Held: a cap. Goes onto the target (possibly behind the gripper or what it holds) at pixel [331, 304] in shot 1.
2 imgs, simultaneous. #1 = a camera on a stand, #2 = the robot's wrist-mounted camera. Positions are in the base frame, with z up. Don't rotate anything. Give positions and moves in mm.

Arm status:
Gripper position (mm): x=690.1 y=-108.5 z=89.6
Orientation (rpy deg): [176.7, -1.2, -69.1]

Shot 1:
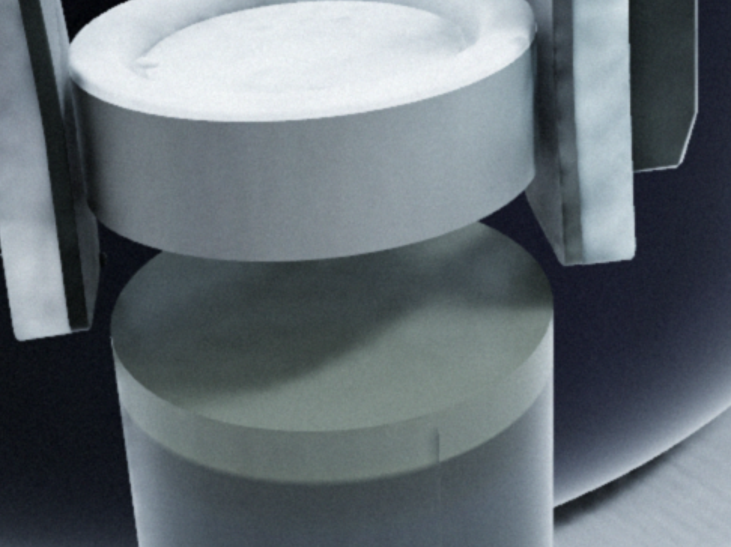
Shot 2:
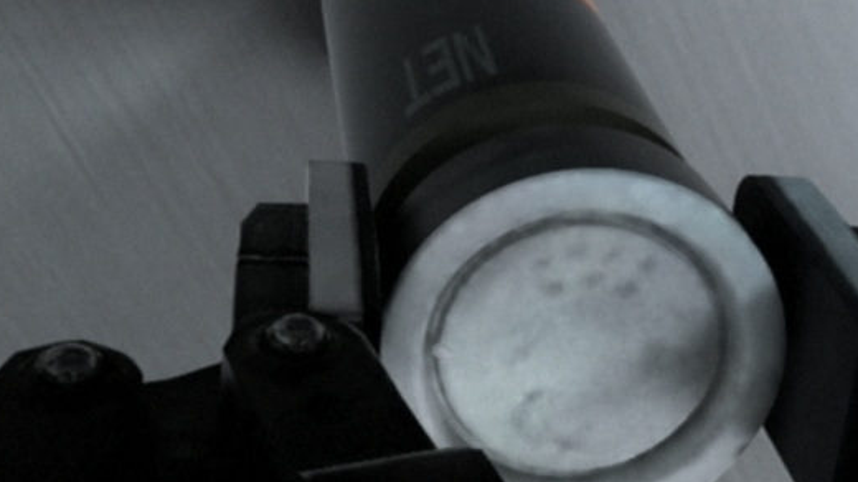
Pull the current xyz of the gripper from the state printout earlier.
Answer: x=690.1 y=-108.5 z=89.6
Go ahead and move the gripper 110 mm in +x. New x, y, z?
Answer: x=800.1 y=-108.5 z=89.6
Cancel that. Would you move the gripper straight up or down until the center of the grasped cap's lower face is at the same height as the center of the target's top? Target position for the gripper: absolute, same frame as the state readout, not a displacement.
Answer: x=690.1 y=-108.5 z=76.7
